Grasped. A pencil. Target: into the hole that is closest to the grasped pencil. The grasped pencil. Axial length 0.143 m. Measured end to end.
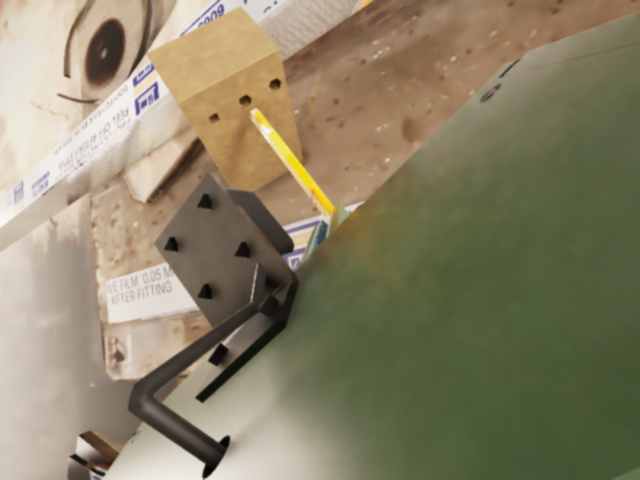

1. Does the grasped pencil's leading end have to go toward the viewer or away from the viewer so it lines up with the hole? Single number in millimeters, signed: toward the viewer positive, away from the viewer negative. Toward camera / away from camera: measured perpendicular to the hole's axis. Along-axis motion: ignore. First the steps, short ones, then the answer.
Leading end at (254, 113), hole at (245, 101)
Gap along the axis ≈ 8.7 mm
Pushed straight in, it lands at (248, 105)
Its miss has a component of 5.1 px away from the viewer
Scale that way ≈ 1.18 px/mm
Offset = 5.1 / 1.18 = 4.3 mm
Final answer: 4.3
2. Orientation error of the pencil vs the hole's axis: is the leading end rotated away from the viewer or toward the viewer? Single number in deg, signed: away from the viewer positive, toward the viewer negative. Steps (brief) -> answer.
If it were straight, the pencil would be seen about 46° from end-on
It's seen about 47° from end-on
Its rear end leans 47 - 46 = 1° away from the viewer, so its leading end points toward the viewer
Final answer: -1
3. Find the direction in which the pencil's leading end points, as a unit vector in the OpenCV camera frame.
[-0.55, -0.76, 0.35]
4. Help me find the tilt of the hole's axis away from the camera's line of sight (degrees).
44°
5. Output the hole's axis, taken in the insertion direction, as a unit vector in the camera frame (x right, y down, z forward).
[-0.54, -0.76, 0.36]
